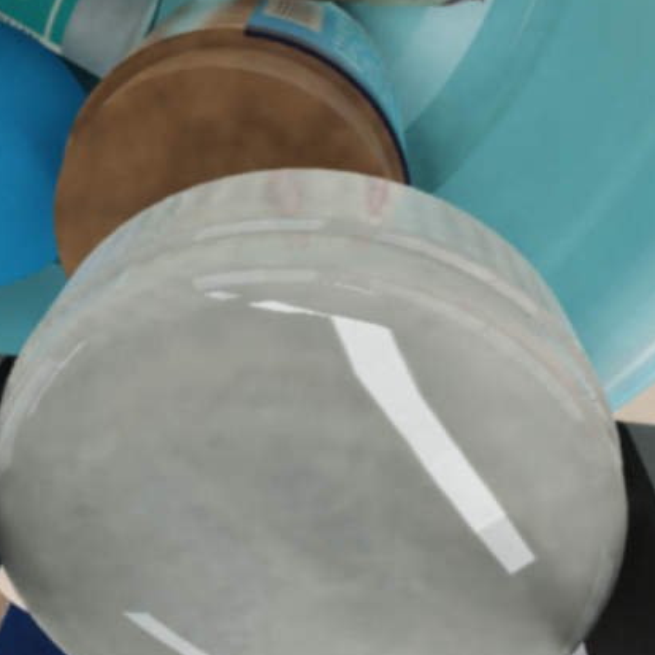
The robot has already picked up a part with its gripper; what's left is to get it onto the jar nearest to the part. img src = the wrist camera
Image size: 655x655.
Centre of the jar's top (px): (222, 244)
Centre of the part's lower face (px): (301, 428)
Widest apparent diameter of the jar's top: 349 px
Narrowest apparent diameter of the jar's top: 311 px
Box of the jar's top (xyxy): [54, 66, 398, 385]
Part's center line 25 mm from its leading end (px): (289, 573)
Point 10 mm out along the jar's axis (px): (213, 270)
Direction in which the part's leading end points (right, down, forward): [0.12, -0.50, 0.86]
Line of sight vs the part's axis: 37°
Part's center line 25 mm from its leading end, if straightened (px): (287, 580)
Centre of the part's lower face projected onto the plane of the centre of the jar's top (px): (316, 265)

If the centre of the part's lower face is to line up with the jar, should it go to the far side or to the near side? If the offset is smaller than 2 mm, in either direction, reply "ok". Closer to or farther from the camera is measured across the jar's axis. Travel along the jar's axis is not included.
ok

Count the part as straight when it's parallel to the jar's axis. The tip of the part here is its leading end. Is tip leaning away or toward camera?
away

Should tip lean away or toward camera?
toward
